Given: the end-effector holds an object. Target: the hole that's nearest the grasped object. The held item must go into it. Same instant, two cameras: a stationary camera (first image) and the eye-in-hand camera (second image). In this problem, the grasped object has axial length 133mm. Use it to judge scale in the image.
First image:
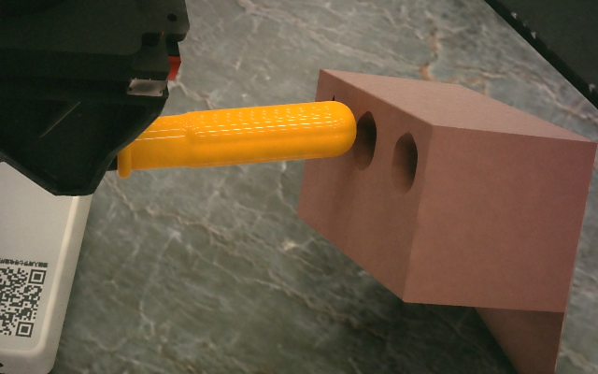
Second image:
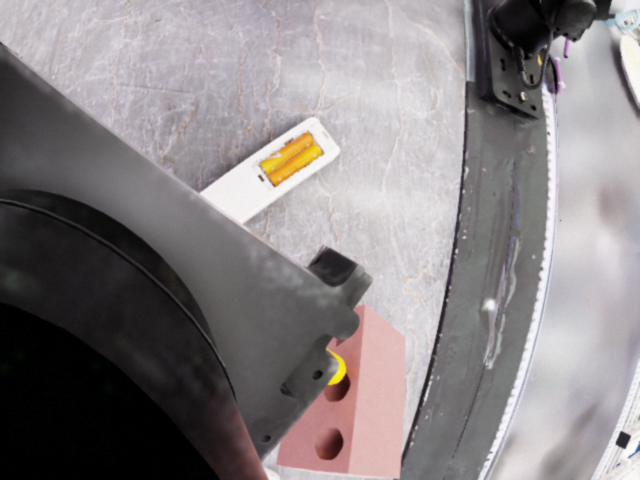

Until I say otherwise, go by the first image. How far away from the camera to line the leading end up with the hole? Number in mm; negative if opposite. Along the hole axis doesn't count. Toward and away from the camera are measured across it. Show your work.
The first image: leading end at (355, 127), hole at (364, 141)
The second image: leading end at (340, 375), hole at (336, 386)
Let g be the gap along the axis, d the offset away from the first image's camera, and s the offset downward in the first image
s ≈ -4.0 mm
In the first image it looks 3.4 mm out along the axis: 0.93 g + 0.37 d = 3.4
In the second image it looks -6.5 mm across the axis (down is positive): -0.82 d + 0.57 s = -6.5
Solving: g = 1.6 mm, d = 5.1 mm
Answer: -5.1

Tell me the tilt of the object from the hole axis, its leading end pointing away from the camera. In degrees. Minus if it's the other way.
-9

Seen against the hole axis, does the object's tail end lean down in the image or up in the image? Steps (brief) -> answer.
Leading end at (355, 127)
50 mm back along its center line: (192, 140)
If it were straight, that would be at (197, 110)
The difference has a component of 30.2 px down in the image
At about 3.38 px/mm, that's 30.2 / 3.38 = 8.9 mm
Its tail end leans asin(8.9 / 50) = 10° that way, so its leading end points up in the image
Answer: down
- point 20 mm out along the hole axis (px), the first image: (302, 134)
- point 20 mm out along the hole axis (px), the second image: (311, 374)
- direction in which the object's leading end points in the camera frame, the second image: [0.76, 0.59, 0.29]
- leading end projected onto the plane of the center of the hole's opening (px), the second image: (342, 375)
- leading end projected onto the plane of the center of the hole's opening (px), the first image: (359, 127)

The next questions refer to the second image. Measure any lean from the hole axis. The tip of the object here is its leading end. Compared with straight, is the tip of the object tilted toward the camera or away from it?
The tip is tilted 14° toward the camera.
